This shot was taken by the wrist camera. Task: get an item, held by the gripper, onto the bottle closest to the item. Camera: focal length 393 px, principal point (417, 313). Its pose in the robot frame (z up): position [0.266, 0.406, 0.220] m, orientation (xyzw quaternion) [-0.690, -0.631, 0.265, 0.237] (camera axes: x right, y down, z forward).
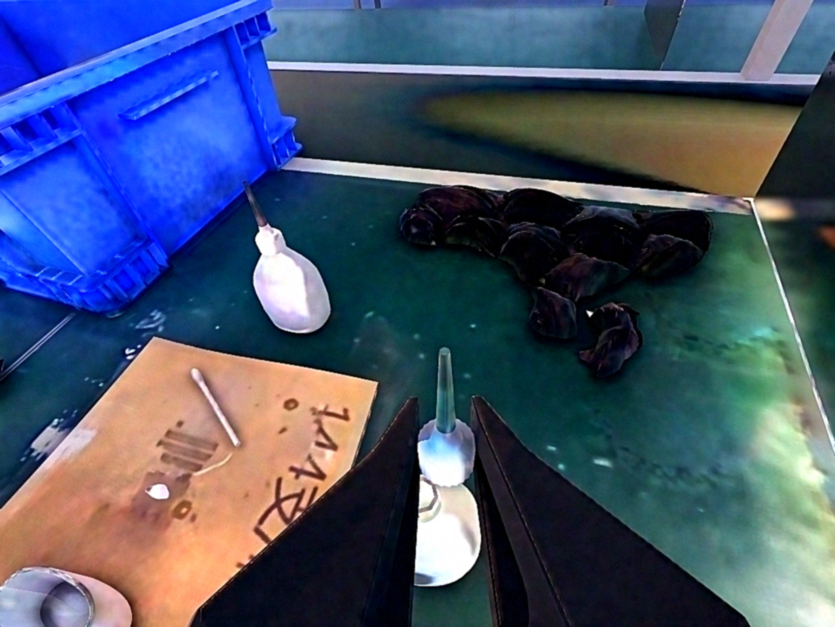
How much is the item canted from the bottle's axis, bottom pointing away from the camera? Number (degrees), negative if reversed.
-6
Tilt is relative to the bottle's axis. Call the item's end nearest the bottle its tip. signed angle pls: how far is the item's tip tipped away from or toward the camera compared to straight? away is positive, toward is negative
-6°
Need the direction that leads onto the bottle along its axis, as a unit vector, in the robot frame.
[0.00, 0.00, -1.00]
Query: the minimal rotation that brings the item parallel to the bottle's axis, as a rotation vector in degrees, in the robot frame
[1, 6, 0]
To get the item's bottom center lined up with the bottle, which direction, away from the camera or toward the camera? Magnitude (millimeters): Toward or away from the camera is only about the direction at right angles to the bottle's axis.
1 mm away
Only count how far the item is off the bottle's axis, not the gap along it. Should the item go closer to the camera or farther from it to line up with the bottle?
Farther
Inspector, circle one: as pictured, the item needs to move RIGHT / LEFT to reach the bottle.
Left
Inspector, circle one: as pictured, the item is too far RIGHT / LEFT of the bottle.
Right
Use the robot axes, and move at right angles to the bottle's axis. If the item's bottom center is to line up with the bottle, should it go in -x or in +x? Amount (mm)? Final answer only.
1 mm -x
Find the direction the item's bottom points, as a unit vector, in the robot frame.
[0.10, -0.01, -1.00]
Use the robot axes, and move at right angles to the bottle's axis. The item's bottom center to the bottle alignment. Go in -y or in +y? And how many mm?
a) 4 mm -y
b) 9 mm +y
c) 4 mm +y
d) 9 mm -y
d
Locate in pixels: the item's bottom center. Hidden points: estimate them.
(446, 459)
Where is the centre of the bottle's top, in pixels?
(420, 494)
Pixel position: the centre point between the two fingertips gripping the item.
(444, 412)
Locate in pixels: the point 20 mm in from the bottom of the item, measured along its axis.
(445, 421)
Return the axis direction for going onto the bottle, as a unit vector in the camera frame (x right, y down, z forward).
[0.07, 0.66, 0.75]
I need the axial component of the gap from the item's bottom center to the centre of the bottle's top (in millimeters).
34
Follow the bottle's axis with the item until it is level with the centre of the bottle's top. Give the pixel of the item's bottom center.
(447, 495)
